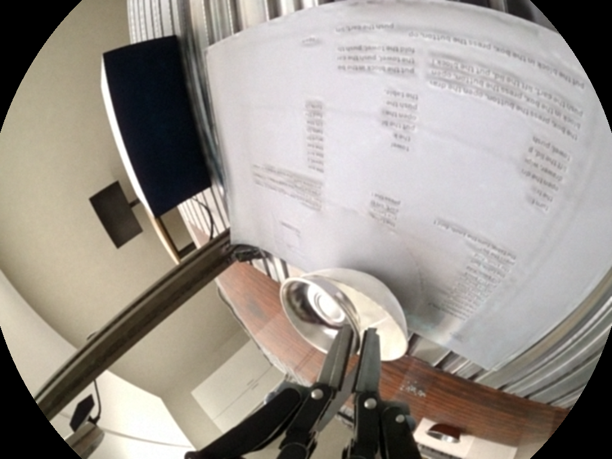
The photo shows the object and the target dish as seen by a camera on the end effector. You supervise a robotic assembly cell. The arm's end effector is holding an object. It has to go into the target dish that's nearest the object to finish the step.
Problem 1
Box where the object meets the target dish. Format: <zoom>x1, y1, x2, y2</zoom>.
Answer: <zoom>210, 120, 490, 400</zoom>
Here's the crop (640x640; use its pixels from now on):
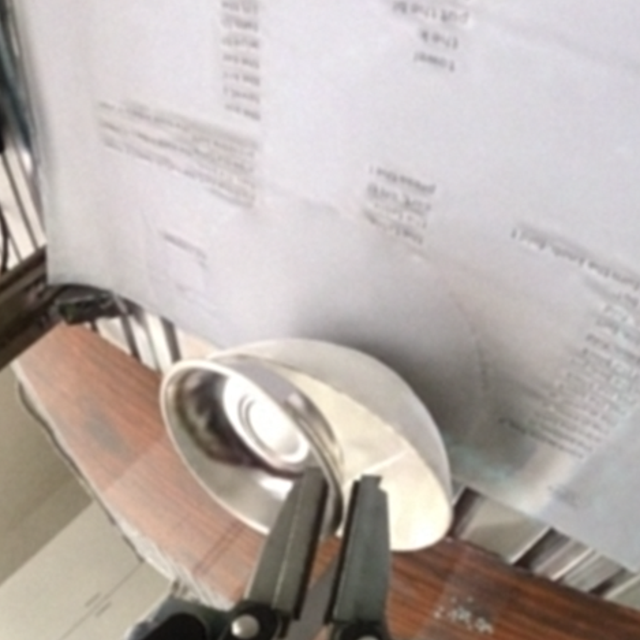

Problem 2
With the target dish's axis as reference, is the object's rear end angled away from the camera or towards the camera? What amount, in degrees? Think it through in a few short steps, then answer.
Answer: If it were straight, the object would be seen about 65° from end-on
It's seen about 57° from end-on
Its rear end leans 65 - 57 = 8° towards the camera, so its leading end points away from the camera
Answer: towards, 8 degrees

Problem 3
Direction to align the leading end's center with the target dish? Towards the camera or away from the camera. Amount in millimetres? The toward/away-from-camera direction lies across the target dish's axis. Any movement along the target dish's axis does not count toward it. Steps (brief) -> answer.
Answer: Leading end at (276, 429), target dish at (310, 464)
Gap along the axis ≈ 7.7 mm
Pushed straight in, it lands at (291, 411)
Its miss has a component of 31.5 px towards the camera
Scale that way ≈ 1.4 px/mm
Offset = 31.5 / 1.4 = 22.5 mm
Answer: away, 22.5 mm

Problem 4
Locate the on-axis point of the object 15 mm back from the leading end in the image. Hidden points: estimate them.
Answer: (241, 460)

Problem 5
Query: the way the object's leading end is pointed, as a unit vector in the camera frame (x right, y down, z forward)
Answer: [0.68, -0.37, 0.64]

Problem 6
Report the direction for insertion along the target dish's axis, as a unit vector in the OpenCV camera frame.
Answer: [0.63, -0.52, 0.57]
